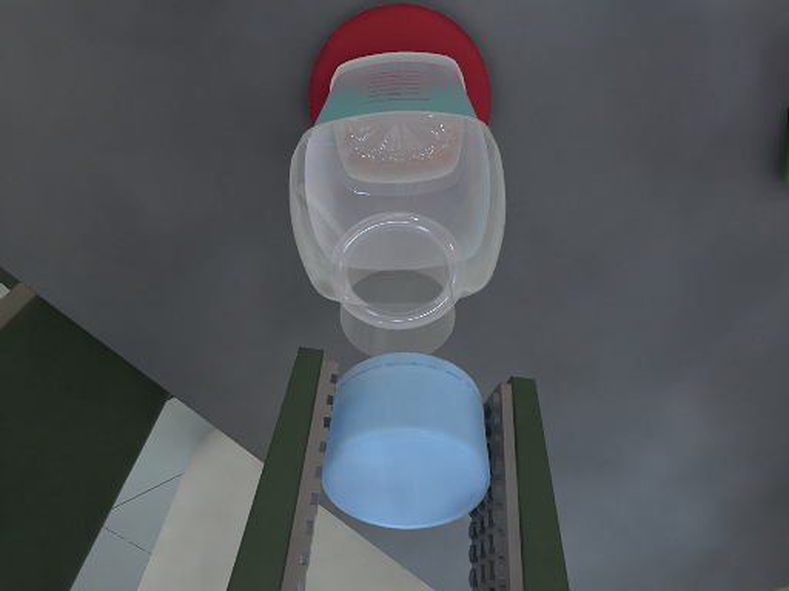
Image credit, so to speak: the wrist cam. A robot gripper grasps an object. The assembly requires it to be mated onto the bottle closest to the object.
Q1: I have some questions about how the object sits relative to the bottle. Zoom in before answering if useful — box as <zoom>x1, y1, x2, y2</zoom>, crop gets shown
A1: <zoom>220, 130, 660, 570</zoom>
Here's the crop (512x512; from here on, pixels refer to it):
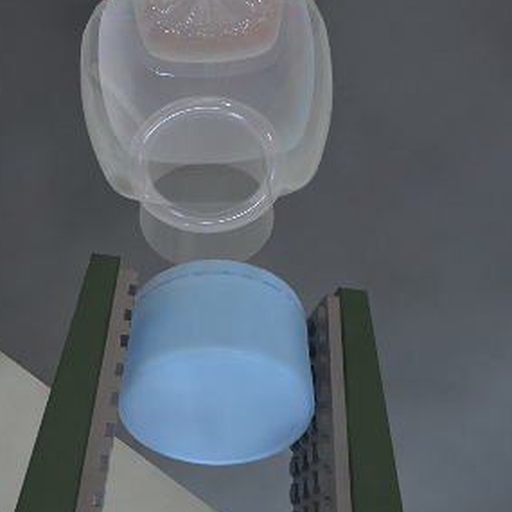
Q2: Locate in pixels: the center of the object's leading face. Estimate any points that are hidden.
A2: [216, 322]
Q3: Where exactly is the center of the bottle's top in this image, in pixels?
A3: [206, 170]
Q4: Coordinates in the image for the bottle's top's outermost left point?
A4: [126, 171]
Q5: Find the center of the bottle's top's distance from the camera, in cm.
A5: 12.5 cm
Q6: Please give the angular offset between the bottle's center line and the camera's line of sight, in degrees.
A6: 32°
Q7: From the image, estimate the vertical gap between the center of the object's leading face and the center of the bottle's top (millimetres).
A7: 30 mm
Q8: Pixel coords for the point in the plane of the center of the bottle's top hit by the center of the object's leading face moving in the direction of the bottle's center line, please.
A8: [215, 221]
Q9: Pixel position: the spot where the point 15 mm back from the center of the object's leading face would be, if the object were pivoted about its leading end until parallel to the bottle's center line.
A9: [217, 392]
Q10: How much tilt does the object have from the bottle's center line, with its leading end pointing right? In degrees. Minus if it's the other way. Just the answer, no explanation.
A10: 1
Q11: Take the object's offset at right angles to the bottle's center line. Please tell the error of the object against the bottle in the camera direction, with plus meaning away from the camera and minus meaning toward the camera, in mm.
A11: +13 mm
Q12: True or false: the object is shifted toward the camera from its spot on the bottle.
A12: False
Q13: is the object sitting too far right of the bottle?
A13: yes
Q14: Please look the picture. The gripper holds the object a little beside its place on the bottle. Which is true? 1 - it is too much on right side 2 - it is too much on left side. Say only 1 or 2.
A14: 1
